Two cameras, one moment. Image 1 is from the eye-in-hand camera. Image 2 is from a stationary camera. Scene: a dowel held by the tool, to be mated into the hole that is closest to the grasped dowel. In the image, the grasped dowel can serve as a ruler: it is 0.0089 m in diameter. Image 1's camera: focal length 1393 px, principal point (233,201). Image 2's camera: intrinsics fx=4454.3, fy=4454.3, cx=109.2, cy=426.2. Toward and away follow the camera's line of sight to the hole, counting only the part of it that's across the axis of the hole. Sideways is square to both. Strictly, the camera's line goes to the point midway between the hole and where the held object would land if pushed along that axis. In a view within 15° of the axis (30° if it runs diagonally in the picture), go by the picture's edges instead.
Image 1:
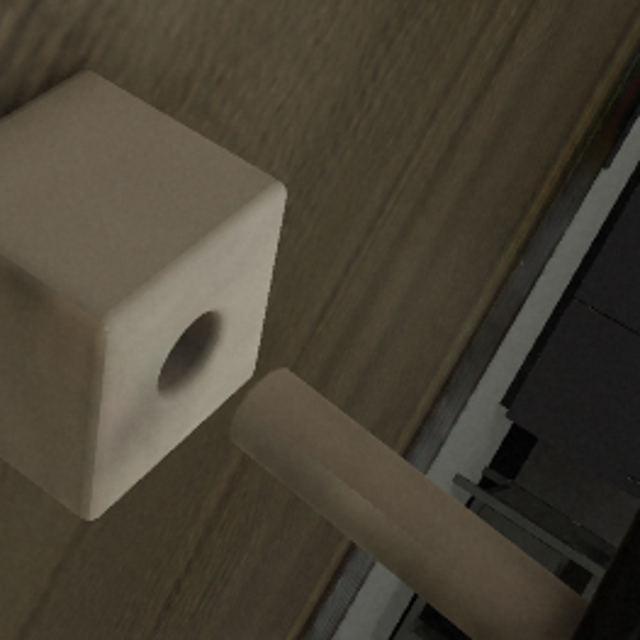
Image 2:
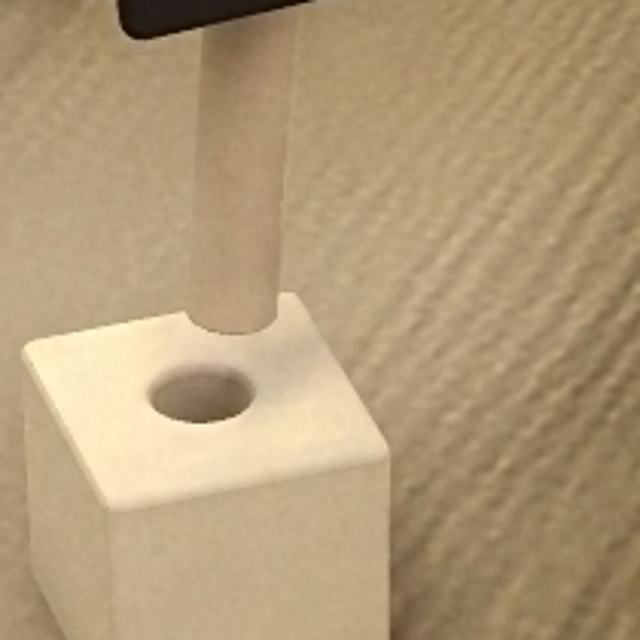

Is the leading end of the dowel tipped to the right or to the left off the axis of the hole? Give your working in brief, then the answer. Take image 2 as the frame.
Leading end at (230,313)
20 mm back along its center line: (243,127)
If it were straight, that would be at (227,131)
The difference has a component of 16.8 px to the right
At about 10.79 px/mm, that's 16.8 / 10.79 = 1.6 mm
Its tail end leans asin(1.6 / 20) = 5° that way, so its leading end points to the left
Answer: left
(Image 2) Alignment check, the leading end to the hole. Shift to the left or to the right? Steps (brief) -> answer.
Leading end at (230,313), hole at (201,389)
Gap along the axis ≈ 9.8 mm
Pushed straight in, it lands at (232,399)
Its miss has a component of 30.9 px to the right
Scale that way ≈ 10.36 px/mm
Offset = 30.9 / 10.36 = 3.0 mm
Answer: left
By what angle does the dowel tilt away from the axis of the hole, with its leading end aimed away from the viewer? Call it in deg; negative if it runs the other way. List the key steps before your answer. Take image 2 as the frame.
If it were straight, the dowel would be seen about 57° from end-on
It's seen about 60° from end-on
Its tail end leans 60 - 57 = 3° away from the viewer, so its leading end points toward the viewer
Answer: -3
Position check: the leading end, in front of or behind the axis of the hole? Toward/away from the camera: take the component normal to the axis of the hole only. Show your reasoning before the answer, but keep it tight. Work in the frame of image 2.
Image 2: leading end at (230,313), hole at (201,389)
Image 1: leading end at (257,403), hole at (192,356)
Let g be the gap along the axis, d the offset away from image 2's camera, and s the offset to the right in image 2
s ≈ 3.0 mm
In image 2 it looks 7.2 mm out along the axis: 0.83 g + 0.55 d = 7.2
In image 1 it looks 0.3 mm across the axis (down is positive): 0.82 d + 0.58 s = 0.3
Solving: g = 9.8 mm, d = -1.8 mm
Answer: in front
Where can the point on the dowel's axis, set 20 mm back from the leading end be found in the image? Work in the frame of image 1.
(418,531)
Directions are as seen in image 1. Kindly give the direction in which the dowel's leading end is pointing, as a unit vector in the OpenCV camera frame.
[-0.73, -0.52, 0.44]
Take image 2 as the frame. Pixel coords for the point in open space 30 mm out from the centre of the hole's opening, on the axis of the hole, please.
(194,120)
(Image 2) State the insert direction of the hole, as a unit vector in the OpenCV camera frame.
[0.03, 0.83, 0.56]
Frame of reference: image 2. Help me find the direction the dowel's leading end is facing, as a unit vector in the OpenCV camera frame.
[-0.05, 0.85, 0.52]
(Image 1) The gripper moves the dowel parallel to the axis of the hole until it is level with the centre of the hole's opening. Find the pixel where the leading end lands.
(180,351)
